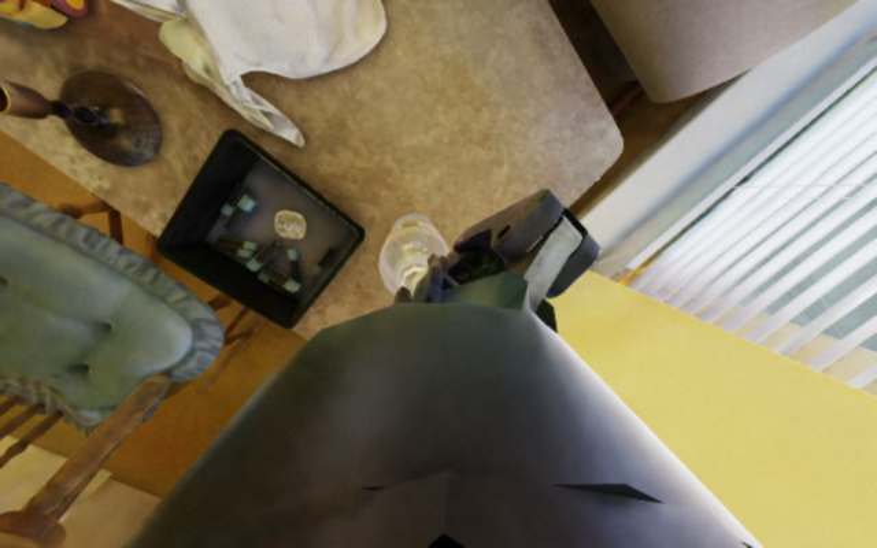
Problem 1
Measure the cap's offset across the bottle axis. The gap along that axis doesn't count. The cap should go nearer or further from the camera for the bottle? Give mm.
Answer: Nearer, 1.8 mm.

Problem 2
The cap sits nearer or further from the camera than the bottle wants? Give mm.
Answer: Further, 1.8 mm.

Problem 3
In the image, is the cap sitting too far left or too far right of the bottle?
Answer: Right
